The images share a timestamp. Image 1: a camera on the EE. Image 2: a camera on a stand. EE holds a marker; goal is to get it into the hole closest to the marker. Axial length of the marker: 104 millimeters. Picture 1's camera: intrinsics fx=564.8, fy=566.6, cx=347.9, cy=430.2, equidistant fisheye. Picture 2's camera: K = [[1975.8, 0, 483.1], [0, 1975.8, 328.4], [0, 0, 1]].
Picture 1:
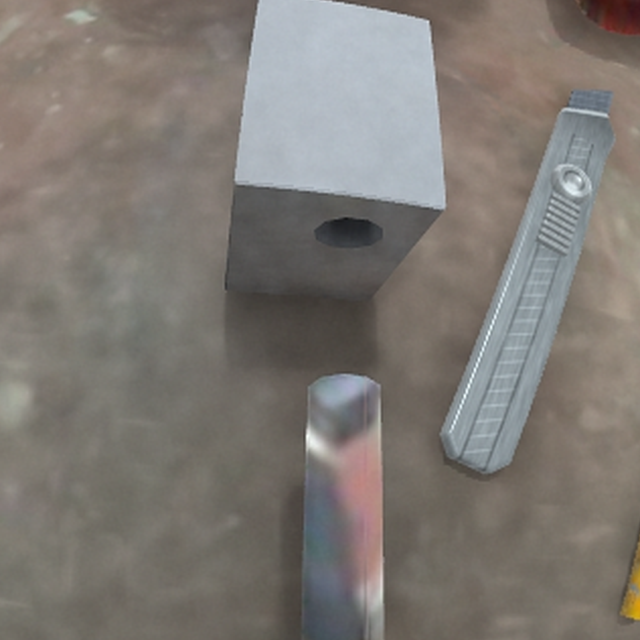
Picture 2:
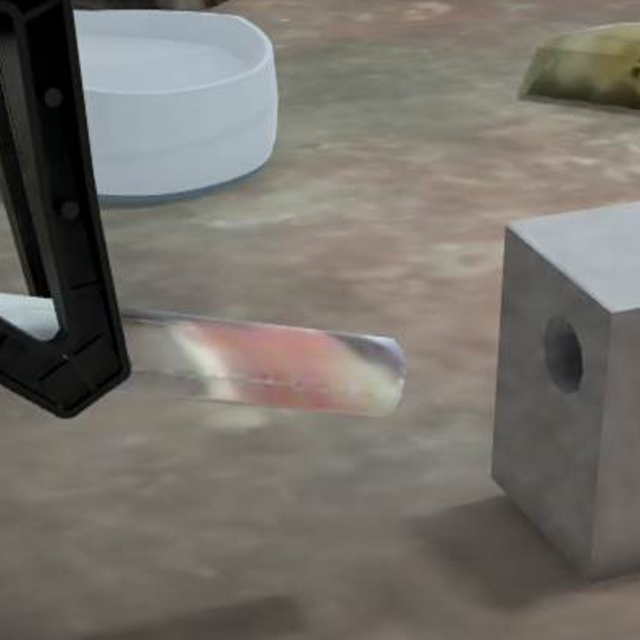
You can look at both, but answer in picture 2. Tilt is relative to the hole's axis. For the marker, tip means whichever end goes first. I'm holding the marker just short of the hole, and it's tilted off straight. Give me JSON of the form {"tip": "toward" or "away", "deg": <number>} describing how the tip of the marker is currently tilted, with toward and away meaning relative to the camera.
{"tip": "away", "deg": 5}
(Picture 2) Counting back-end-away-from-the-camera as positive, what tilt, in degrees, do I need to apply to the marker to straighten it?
5 degrees
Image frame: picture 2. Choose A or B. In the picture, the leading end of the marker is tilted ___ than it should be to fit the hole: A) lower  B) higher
A
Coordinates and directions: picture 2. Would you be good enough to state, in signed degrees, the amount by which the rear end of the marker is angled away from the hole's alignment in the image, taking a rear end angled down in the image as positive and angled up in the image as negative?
-15°
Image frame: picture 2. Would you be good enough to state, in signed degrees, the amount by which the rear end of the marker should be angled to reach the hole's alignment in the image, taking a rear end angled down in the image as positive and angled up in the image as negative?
+15°
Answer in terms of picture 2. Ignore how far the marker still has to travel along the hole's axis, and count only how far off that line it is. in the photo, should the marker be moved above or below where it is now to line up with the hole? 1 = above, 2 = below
2
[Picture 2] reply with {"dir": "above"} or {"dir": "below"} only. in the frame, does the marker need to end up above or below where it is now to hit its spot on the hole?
{"dir": "below"}
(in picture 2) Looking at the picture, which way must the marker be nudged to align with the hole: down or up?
Down
